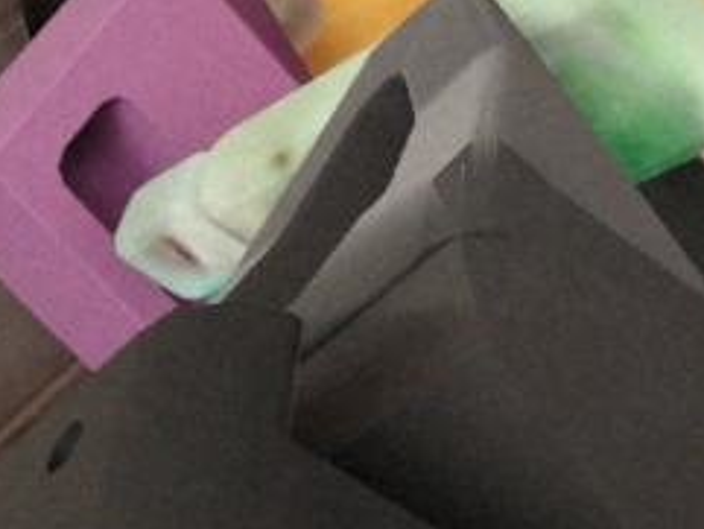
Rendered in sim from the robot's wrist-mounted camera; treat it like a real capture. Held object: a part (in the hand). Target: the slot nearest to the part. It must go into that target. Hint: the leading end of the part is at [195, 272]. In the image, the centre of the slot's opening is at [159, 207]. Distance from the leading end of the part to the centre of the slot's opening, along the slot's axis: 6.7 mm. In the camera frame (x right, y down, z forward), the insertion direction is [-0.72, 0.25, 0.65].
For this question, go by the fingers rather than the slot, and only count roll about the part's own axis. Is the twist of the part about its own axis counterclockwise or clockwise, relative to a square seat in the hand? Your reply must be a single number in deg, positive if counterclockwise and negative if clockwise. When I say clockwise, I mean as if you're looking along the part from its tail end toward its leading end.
0
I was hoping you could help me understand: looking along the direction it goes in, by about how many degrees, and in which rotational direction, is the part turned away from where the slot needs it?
9° counterclockwise
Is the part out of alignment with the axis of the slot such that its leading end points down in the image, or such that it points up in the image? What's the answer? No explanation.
down
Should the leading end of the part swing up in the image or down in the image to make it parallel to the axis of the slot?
up
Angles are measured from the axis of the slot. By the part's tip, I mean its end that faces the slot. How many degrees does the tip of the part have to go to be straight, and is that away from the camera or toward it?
2°, away from the camera
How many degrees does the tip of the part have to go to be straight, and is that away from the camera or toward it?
2°, away from the camera
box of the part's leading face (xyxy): [109, 195, 278, 348]
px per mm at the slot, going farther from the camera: 6.6
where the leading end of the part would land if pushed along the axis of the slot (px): [164, 277]
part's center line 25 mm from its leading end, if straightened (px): [321, 251]
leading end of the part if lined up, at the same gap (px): [190, 201]
